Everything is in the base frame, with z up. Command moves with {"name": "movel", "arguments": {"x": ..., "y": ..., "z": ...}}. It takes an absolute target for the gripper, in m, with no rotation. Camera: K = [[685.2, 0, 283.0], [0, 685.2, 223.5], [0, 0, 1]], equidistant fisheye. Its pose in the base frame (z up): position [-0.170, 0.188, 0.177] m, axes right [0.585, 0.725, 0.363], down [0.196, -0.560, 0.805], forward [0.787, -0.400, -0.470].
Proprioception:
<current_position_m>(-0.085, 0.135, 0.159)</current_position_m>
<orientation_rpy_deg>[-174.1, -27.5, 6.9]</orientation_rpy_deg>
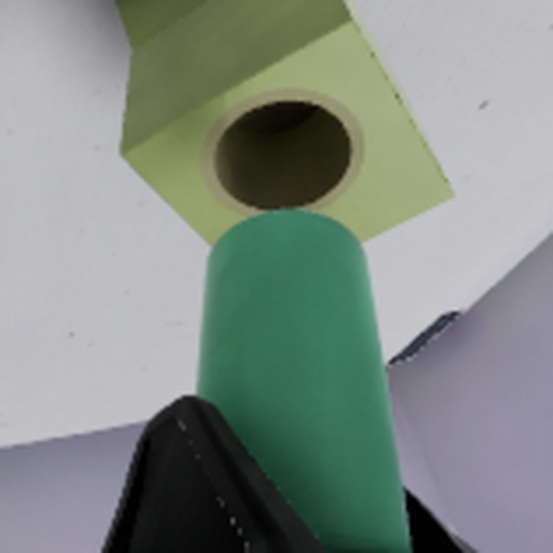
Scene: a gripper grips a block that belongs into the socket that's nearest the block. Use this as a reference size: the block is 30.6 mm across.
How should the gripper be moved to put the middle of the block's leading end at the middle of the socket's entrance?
{"name": "movel", "arguments": {"x": -0.063, "y": 0.134, "z": 0.124}}
